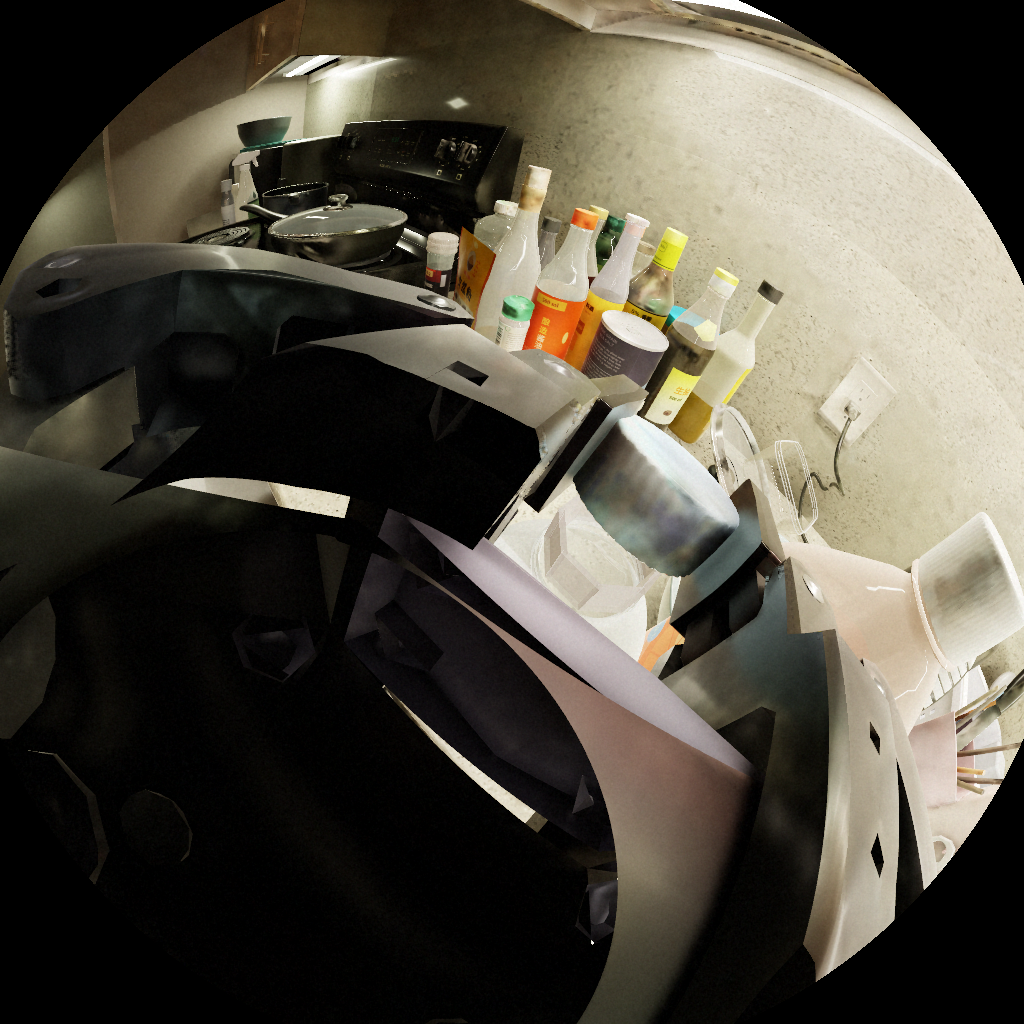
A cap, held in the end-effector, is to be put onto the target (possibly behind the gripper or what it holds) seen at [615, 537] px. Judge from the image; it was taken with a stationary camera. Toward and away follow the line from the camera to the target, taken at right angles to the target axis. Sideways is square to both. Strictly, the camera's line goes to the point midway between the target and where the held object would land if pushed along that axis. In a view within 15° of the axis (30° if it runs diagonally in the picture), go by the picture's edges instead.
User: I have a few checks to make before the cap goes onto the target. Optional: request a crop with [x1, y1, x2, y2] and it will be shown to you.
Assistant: [520, 390, 780, 650]
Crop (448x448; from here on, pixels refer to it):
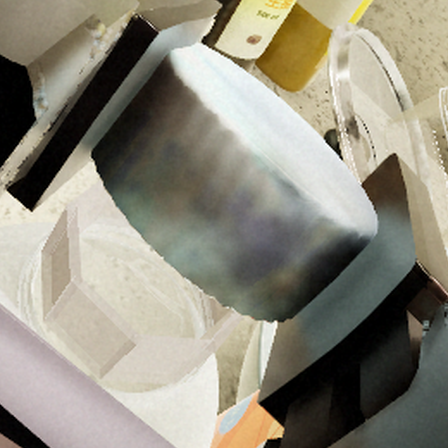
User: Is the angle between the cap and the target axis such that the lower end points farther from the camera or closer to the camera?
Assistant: closer
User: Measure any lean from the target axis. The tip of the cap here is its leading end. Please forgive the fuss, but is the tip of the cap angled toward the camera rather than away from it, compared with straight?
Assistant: Yes
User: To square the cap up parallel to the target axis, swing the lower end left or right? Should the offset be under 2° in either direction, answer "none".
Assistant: right
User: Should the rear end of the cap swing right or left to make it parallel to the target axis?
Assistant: left
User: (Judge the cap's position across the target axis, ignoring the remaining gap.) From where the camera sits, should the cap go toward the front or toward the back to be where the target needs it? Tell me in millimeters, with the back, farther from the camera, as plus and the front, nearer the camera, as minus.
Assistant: -2 mm
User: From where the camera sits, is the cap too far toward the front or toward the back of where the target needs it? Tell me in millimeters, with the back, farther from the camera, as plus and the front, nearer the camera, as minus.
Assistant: +2 mm
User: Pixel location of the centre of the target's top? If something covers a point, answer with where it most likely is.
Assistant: (164, 254)
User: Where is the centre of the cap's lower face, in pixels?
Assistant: (200, 214)
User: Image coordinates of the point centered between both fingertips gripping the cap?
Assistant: (258, 131)
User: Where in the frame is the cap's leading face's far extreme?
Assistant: (223, 180)
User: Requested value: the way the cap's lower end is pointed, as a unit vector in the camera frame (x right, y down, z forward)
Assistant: [-0.49, 0.69, 0.53]
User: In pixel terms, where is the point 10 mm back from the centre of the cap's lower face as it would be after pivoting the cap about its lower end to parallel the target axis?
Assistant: (241, 162)
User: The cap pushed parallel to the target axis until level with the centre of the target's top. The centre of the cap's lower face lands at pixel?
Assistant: (175, 245)
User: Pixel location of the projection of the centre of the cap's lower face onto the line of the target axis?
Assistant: (189, 223)
